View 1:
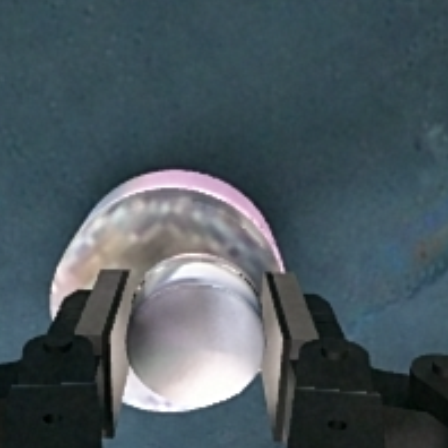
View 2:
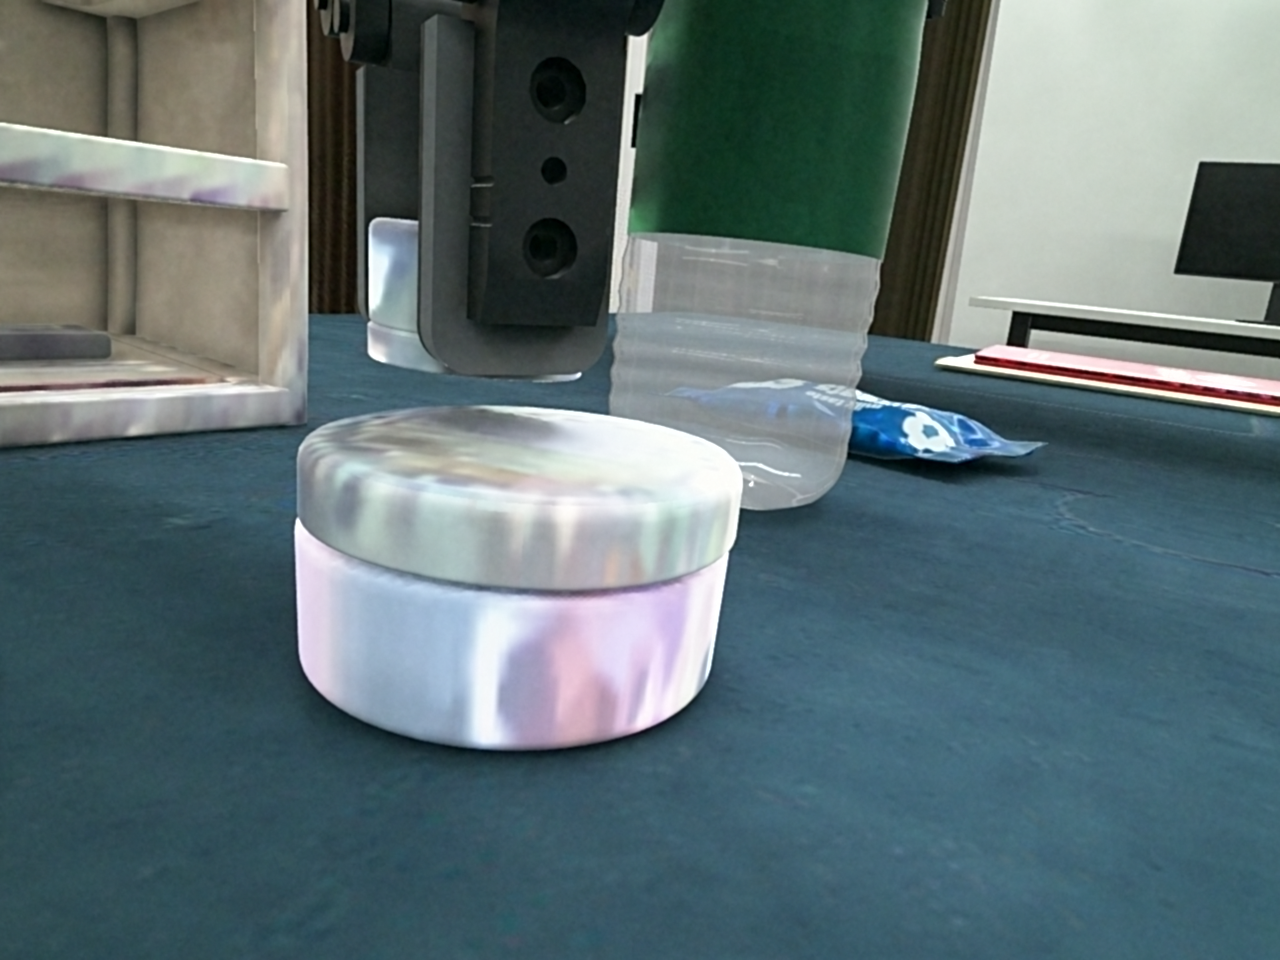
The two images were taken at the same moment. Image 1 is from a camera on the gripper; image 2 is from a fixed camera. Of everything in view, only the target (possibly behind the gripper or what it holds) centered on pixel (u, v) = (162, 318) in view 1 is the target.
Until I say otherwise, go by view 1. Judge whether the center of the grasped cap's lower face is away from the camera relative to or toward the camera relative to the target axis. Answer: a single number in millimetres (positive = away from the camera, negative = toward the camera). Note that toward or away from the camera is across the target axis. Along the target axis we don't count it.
-6.7
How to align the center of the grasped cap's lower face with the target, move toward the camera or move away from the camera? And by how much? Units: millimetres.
Away, 6.7 mm
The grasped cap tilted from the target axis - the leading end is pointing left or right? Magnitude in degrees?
0 deg
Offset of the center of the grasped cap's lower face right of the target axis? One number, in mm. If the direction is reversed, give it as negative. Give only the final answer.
8.0
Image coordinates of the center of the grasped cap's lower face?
(196, 310)
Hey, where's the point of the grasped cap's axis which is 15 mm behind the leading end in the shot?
(195, 339)
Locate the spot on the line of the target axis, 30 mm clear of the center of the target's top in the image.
(154, 380)
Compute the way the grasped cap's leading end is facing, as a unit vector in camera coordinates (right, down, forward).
[0.07, -0.35, 0.93]
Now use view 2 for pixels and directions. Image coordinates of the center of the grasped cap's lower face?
(477, 368)
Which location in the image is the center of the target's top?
(536, 435)
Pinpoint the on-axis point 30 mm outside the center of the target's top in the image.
(551, 210)
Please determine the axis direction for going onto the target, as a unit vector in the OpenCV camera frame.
[-0.09, 0.97, 0.24]
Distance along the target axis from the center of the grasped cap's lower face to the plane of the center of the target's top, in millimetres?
7.8 mm
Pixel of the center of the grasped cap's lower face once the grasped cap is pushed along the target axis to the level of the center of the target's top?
(474, 422)
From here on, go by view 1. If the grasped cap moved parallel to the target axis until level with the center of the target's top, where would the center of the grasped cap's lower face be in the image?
(197, 296)
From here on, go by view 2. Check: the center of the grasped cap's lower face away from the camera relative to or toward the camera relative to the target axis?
Away
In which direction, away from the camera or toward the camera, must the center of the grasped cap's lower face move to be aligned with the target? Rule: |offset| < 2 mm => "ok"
Toward
